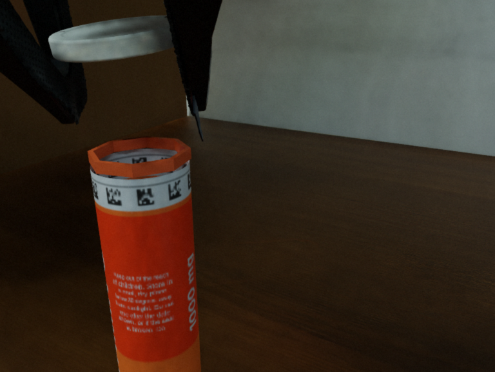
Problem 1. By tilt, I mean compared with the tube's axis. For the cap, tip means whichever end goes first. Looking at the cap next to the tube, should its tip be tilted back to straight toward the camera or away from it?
Its tip should be tilted back toward the camera.
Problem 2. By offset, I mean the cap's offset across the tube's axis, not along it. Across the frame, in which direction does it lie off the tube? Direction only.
left
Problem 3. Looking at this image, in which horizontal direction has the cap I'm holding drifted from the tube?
To the left.
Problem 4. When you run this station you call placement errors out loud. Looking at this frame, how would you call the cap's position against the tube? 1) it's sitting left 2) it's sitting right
1
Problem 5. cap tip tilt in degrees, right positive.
6
